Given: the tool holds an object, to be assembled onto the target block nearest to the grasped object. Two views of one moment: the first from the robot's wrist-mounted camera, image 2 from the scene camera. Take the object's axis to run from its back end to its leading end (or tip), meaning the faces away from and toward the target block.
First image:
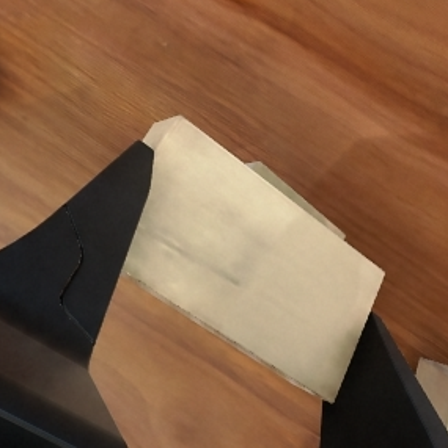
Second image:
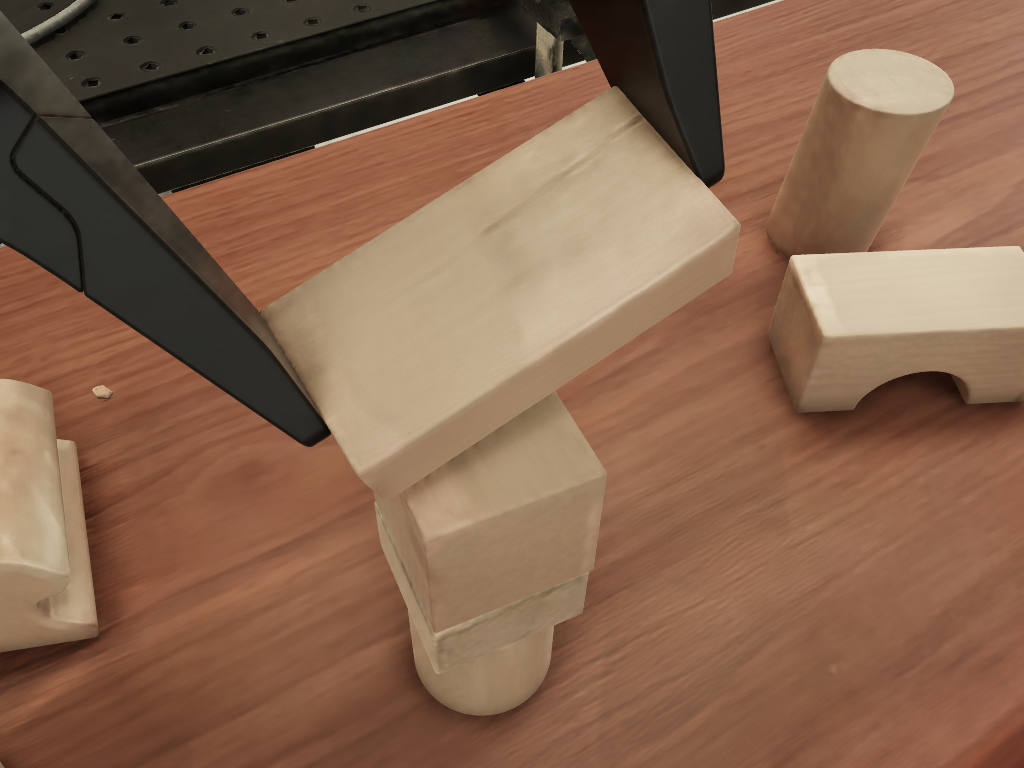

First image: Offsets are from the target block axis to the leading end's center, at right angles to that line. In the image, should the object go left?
No
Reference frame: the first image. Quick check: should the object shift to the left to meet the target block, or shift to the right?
It should shift to the right.
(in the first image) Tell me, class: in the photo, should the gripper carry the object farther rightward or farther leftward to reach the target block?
It should carry it farther rightward.
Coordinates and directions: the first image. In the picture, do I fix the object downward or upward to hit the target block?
Fix it upward in the picture.
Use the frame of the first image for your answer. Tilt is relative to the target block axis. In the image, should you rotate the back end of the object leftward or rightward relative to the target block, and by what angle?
Leftward, 22°
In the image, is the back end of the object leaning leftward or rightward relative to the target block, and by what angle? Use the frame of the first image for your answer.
Rightward, 22°
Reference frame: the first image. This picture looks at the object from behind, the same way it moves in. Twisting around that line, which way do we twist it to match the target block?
Clockwise.
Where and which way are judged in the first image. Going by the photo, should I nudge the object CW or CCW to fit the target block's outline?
Nudge it 6° CW.
